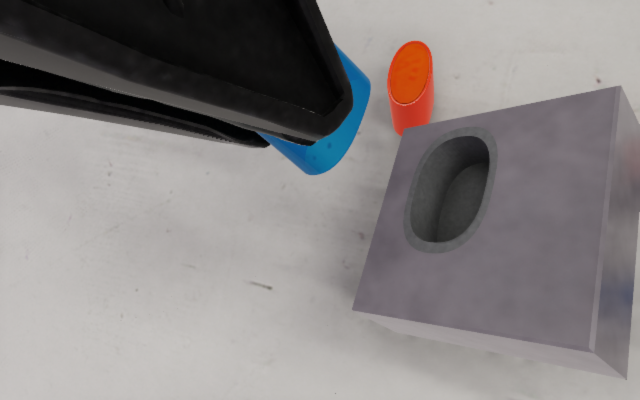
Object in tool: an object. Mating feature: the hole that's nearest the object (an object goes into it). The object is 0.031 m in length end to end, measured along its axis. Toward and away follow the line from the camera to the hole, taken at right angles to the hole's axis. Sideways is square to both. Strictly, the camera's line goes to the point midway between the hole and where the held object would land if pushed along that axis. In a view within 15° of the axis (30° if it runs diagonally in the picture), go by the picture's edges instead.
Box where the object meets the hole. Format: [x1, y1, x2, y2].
[250, 20, 570, 340]
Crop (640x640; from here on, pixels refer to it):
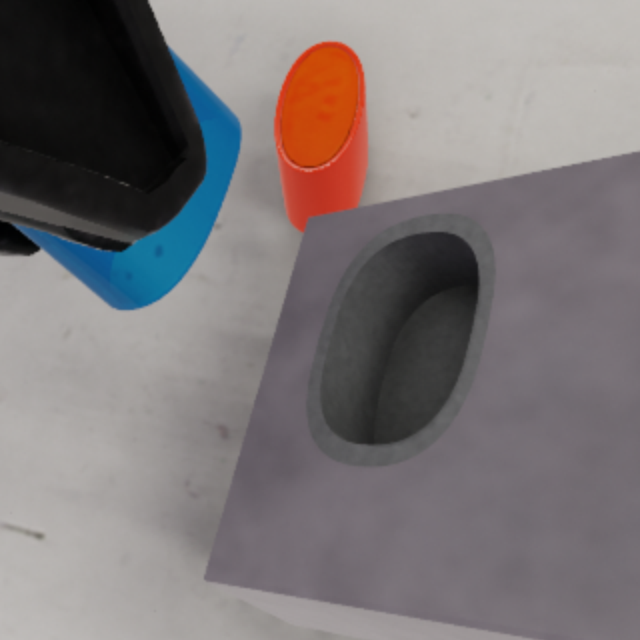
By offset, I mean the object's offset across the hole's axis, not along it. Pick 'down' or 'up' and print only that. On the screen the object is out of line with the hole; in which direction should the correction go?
up
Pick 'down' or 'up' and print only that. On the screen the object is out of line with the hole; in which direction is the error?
down
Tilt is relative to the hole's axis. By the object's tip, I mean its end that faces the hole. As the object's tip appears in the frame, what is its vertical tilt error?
Tip tilted down
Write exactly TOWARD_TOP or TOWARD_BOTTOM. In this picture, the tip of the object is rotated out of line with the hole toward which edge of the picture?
TOWARD_BOTTOM
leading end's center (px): (172, 208)
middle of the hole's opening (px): (396, 334)
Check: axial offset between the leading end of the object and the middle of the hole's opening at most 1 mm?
no
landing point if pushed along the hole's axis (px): (363, 371)
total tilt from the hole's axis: 2°
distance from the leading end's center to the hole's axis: 6.7 mm
